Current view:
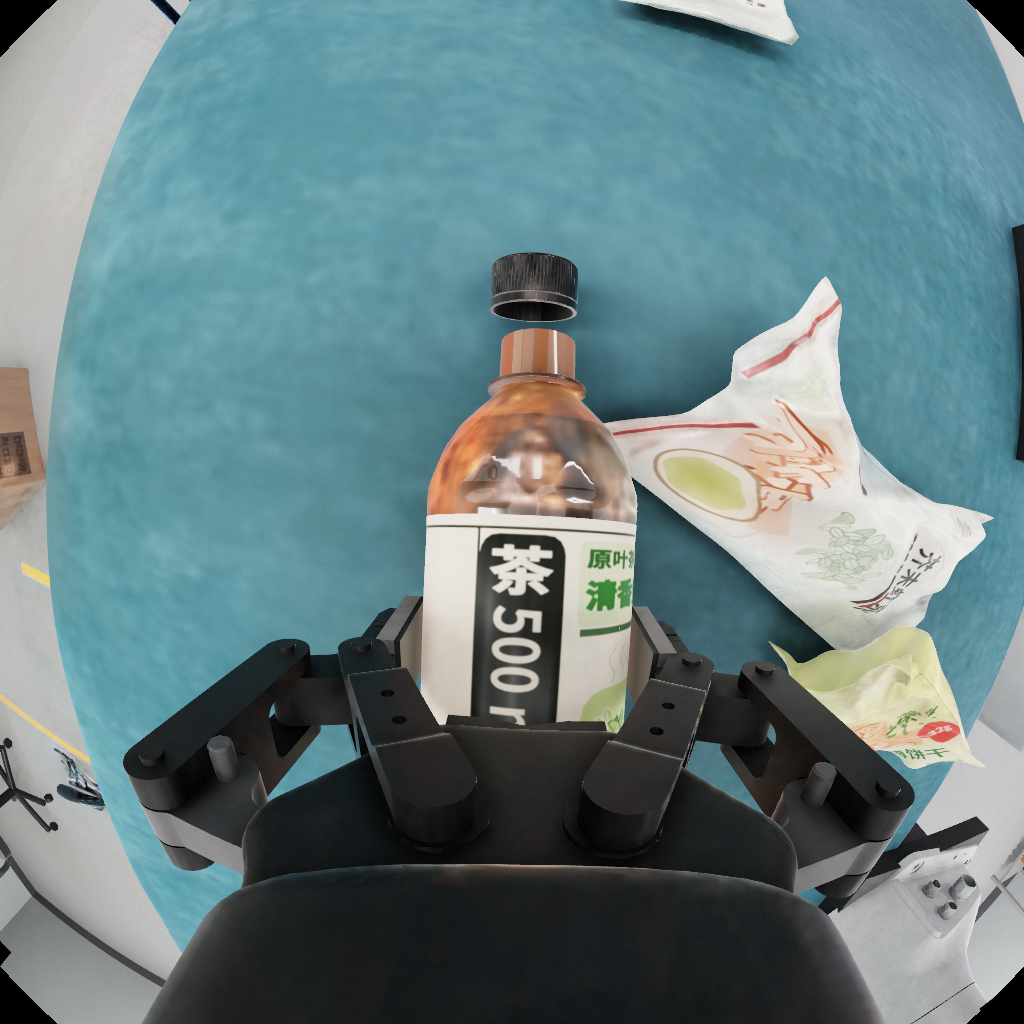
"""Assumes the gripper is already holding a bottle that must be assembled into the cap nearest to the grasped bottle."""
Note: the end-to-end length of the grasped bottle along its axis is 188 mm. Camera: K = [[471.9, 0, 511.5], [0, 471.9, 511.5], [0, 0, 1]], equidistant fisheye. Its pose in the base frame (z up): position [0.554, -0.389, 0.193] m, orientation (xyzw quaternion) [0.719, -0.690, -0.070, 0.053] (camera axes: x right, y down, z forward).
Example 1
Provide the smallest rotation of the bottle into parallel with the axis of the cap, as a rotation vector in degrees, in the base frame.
[0, -14, 0]

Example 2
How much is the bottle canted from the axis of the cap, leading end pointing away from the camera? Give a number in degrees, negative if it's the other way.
14

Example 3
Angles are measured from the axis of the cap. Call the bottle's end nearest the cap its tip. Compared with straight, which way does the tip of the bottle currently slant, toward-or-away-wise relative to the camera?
Away from the camera
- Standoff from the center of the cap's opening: 11 mm
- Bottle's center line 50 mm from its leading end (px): (533, 489)

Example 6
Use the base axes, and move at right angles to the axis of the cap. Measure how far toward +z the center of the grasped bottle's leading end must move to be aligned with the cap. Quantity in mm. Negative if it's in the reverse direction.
0
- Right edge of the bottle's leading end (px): (575, 346)
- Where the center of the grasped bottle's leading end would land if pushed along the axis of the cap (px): (539, 312)

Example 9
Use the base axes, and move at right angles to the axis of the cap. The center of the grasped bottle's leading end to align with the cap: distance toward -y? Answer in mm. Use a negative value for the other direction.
-2
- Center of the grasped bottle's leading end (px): (538, 344)

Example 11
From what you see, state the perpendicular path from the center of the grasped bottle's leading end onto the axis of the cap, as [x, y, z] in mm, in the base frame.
[0.0, 2.2, 0.5]
